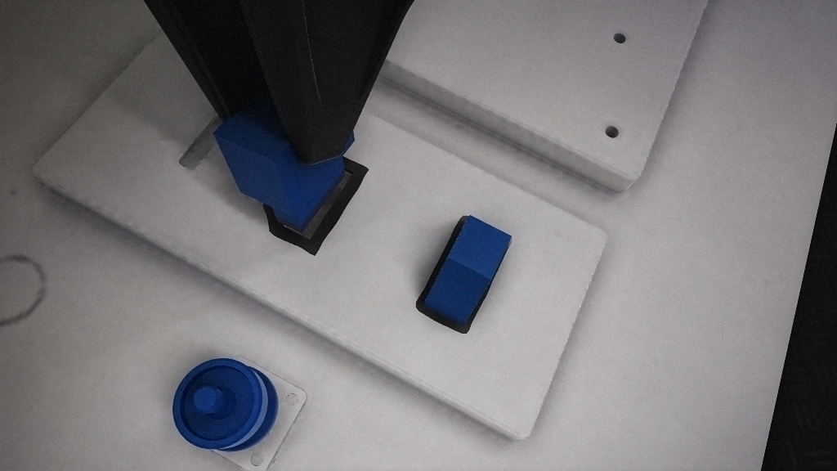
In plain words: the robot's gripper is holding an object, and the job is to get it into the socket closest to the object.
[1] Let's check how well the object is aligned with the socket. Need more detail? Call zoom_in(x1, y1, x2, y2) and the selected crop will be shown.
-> zoom_in(250, 120, 400, 270)
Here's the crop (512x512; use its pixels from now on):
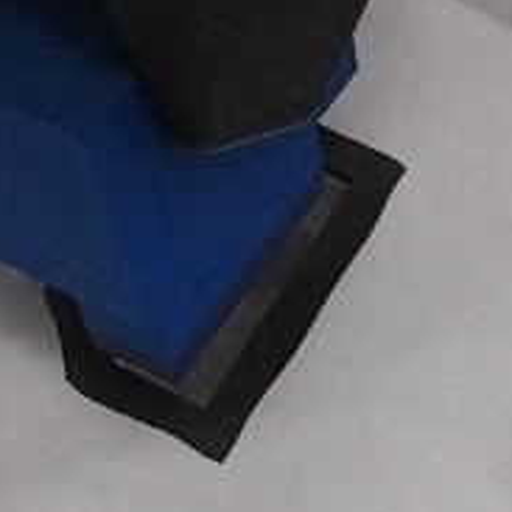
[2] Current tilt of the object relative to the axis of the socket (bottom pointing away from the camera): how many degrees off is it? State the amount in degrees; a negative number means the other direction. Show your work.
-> Bottom at [199, 258]
10 mm back along its center line: [170, 155]
If it were straight, that would be at [183, 181]
The difference has a component of 29.0 px away from the camera
At about 15.81 px/mm, that's 29.0 / 15.81 = 1.8 mm
Its back end leans asin(1.8 / 10) = 10° that way, so its bottom points towards the camera
Answer: -10
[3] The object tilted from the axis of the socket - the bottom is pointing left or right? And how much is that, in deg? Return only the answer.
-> right, 2°
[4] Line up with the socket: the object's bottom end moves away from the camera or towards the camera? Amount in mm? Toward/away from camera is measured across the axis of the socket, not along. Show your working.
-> Bottom at [199, 258], socket at [212, 256]
Gap along the axis ≈ 4.3 mm
Pushed straight in, it lands at [205, 287]
Its miss has a component of 29.6 px towards the camera
Scale that way ≈ 14.27 px/mm
Offset = 29.6 / 14.27 = 2.1 mm
Answer: away, 2.1 mm
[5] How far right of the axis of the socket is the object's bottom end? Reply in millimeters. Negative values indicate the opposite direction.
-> -0.9
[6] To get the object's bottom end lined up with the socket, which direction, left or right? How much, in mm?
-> right, 0.9 mm
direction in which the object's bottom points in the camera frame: [-0.02, 0.51, 0.86]
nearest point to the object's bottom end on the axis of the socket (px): [207, 226]
